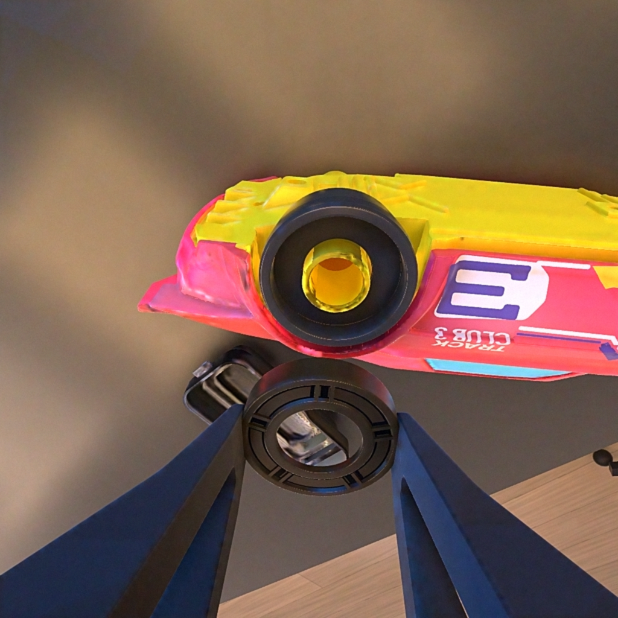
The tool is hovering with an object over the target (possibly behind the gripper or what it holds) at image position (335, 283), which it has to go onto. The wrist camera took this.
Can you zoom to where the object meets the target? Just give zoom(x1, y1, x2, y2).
zoom(50, 190, 420, 560)
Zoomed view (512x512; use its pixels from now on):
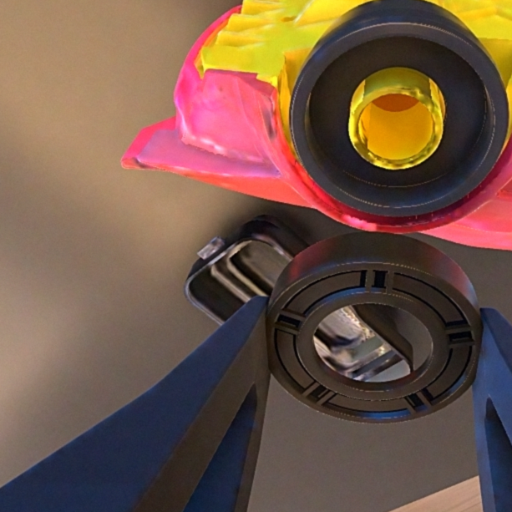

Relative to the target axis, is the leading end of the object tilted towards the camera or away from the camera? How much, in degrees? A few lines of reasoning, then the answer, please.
Leading end at (373, 315)
10 mm back along its center line: (371, 356)
If it were straight, that would be at (372, 357)
The difference has a component of 0.7 px towards the camera
At about 4.1 px/mm, that's 0.7 / 4.1 = 0.2 mm
Its rear end leans asin(0.2 / 10) = 1° that way, so its leading end points away from the camera
Answer: 1° away

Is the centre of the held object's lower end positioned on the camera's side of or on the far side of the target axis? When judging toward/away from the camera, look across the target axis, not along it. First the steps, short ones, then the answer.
Leading end at (373, 315), target at (395, 129)
Gap along the axis ≈ 31.6 mm
Pushed straight on, it lands at (377, 216)
Its miss has a component of 87.1 px away from the camera
Scale that way ≈ 3.85 px/mm
Offset = 87.1 / 3.85 = 22.6 mm
Answer: far side

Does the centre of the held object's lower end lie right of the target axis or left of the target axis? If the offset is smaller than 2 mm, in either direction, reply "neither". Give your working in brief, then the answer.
Leading end at (373, 315), target at (395, 129)
Gap along the axis ≈ 31.6 mm
Pushed straight on, it lands at (377, 216)
Its miss has a component of 16.5 px left
Scale that way ≈ 4.5 px/mm
Offset = 16.5 / 4.5 = 3.7 mm
Answer: left

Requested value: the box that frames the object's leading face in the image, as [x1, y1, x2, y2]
[270, 230, 478, 386]

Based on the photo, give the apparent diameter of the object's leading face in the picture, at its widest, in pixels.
208

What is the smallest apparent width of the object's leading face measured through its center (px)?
155

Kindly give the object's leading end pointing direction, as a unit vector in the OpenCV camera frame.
[0.05, -0.49, 0.87]
